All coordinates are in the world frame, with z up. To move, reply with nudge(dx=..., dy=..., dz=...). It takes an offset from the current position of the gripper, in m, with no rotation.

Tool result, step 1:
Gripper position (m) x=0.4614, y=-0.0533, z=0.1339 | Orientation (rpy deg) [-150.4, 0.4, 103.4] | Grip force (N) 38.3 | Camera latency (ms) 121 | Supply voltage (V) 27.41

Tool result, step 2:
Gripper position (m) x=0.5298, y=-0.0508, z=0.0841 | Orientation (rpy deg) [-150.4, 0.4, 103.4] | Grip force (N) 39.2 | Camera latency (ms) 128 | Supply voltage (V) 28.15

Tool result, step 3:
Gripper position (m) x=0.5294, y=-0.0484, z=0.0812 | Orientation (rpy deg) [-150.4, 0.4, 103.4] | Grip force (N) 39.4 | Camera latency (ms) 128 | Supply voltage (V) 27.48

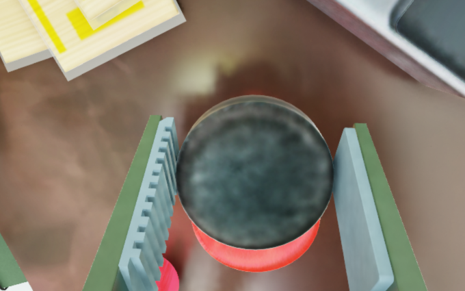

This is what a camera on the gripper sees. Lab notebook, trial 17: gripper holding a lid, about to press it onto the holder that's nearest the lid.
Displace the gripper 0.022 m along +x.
nudge(dx=0.0220, dy=0.0000, dz=0.0000)
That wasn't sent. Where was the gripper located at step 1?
x=0.4614, y=-0.0533, z=0.1339
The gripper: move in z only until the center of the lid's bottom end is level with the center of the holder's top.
nudge(dx=0.0000, dy=0.0000, dz=-0.0051)
